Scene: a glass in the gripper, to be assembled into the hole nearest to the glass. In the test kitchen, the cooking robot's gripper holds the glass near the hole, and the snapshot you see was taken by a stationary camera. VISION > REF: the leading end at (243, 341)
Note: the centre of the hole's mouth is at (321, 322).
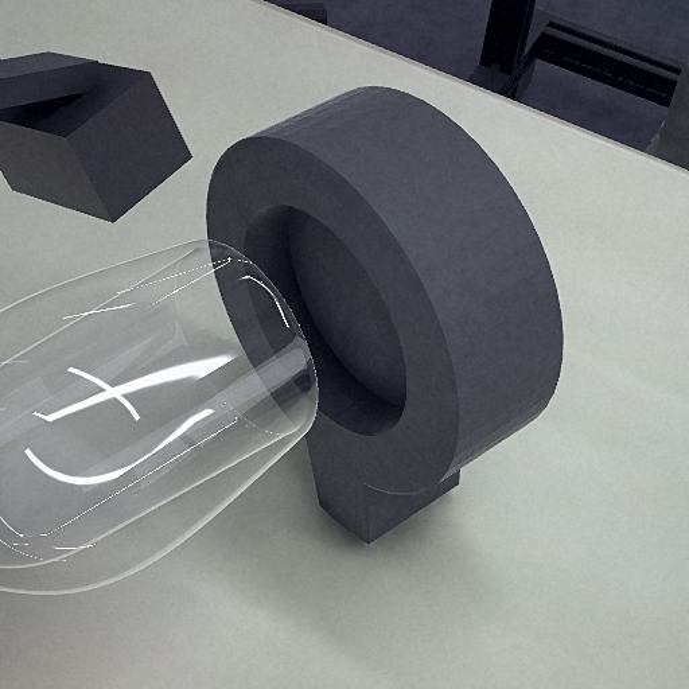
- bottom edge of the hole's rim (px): (382, 434)
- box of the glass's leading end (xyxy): [171, 237, 320, 440]
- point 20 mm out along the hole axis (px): (260, 356)
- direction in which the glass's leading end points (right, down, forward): [0.72, -0.44, 0.54]
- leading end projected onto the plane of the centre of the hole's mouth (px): (314, 302)
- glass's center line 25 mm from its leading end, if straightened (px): (161, 385)
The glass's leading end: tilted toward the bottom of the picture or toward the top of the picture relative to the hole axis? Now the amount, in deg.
1 degree up
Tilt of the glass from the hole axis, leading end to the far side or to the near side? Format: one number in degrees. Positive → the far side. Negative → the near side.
5
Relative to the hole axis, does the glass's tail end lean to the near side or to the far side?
near side
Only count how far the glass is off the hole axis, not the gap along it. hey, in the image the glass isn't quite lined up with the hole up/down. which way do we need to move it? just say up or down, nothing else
down
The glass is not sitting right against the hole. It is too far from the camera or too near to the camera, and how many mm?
Too near to the camera, by 2 mm.
